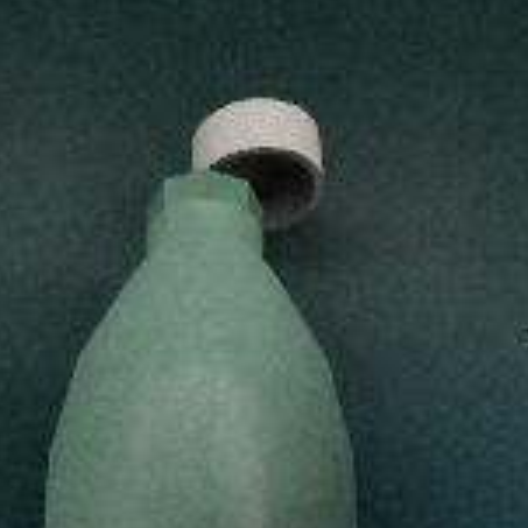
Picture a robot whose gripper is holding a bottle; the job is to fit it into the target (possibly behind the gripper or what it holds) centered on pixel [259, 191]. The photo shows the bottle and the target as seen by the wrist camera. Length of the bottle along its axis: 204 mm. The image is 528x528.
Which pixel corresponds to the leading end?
(205, 207)

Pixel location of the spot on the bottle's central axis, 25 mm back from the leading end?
(203, 302)

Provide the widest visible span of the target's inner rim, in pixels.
113 px

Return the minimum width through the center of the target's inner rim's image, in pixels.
72 px

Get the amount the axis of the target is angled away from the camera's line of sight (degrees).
51.2°

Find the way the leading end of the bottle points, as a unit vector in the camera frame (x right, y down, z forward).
[0.03, -0.91, 0.41]

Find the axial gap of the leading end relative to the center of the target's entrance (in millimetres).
16.1 mm

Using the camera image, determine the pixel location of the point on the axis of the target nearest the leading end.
(263, 247)

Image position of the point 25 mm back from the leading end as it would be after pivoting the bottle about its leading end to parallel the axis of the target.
(210, 303)

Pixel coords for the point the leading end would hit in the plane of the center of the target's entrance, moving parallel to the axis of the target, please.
(201, 149)

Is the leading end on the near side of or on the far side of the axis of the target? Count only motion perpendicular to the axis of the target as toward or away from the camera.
near side

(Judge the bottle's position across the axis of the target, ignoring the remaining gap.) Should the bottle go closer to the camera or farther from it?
Farther

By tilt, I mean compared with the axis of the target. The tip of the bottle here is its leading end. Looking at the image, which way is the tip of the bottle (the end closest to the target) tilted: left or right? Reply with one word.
right

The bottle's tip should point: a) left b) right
a
